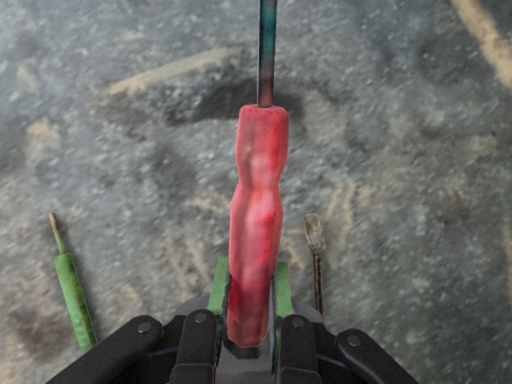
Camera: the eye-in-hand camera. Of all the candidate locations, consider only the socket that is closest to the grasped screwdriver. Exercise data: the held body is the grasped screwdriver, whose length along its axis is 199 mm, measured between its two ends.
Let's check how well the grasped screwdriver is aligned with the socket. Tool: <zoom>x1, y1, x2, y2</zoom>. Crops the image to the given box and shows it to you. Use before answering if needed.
<zoom>140, 154, 370, 384</zoom>
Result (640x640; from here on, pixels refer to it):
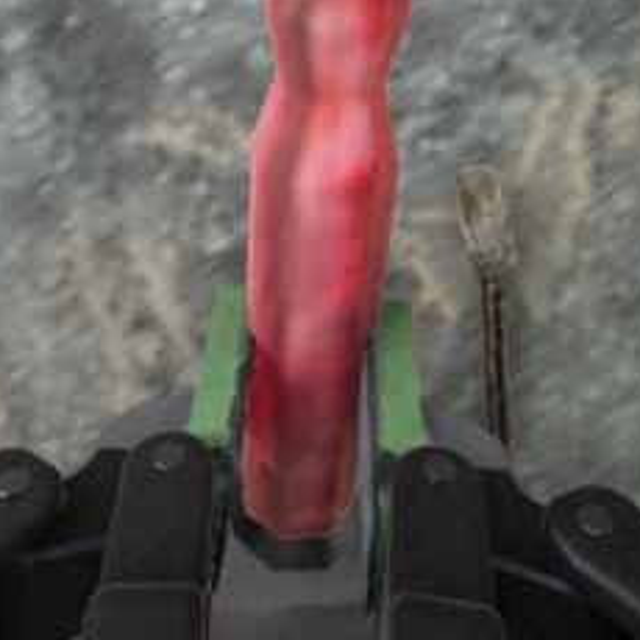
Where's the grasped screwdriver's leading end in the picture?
(298, 493)
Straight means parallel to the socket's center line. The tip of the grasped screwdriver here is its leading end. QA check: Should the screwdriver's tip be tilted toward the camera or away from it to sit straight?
The tip should be tilted 2° away from the camera.
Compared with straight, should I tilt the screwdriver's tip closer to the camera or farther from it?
Farther from the camera.
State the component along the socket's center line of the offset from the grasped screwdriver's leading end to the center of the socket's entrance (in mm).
20 mm
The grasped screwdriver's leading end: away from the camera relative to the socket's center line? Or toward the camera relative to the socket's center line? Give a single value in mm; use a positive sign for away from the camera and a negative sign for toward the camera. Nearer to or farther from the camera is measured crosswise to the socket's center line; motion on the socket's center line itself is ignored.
-10
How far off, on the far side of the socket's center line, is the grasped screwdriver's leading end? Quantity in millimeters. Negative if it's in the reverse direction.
-10
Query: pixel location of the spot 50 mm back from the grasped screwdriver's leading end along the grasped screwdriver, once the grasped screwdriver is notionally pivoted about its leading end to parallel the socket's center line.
(349, 317)
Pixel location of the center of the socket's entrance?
(293, 507)
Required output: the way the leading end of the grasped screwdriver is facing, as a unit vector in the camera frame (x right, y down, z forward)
[-0.06, 0.90, 0.44]
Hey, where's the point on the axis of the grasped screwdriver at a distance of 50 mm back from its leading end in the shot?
(310, 300)
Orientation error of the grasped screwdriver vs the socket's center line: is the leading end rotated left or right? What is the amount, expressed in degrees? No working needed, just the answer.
Right, 8°
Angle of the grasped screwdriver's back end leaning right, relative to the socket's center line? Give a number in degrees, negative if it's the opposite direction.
-8
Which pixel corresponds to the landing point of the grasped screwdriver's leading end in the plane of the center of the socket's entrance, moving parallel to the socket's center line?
(281, 550)
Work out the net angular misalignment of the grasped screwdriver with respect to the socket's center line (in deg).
9°
